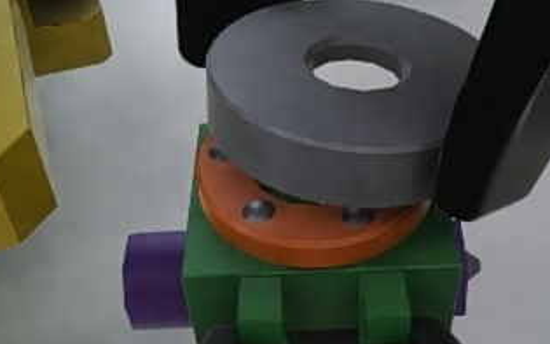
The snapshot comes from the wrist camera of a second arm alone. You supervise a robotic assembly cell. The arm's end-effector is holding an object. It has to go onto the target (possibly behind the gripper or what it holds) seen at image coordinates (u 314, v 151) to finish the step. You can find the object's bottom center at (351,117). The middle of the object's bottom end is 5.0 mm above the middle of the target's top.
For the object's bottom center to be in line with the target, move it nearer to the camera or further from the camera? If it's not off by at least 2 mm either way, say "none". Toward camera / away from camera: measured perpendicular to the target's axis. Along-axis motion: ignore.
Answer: nearer
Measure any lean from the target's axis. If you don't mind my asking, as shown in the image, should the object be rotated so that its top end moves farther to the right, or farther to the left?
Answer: Its top end should move 5.5° farther to the left.
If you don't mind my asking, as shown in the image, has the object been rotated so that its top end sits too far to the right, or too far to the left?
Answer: Its top end sits 5.5° too far to the right.
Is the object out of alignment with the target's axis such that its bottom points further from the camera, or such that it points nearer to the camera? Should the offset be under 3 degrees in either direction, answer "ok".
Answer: nearer
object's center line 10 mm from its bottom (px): (357,64)
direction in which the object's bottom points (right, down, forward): [-0.06, 0.79, 0.61]
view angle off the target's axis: 48.4 degrees
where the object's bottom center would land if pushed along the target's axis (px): (351,140)
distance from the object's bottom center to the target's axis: 6.8 mm
